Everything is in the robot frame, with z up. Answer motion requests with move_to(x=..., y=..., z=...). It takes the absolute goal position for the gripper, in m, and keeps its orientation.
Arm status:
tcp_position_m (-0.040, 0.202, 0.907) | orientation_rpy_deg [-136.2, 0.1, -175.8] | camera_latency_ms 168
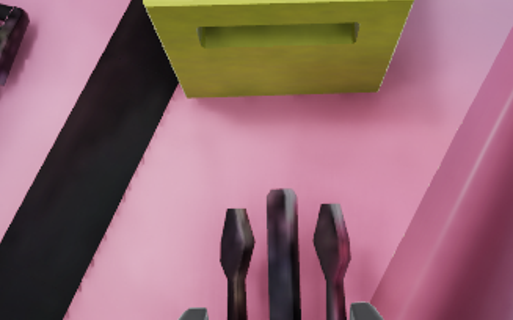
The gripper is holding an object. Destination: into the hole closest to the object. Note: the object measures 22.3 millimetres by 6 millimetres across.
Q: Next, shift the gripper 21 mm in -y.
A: move_to(x=-0.040, y=0.181, z=0.907)
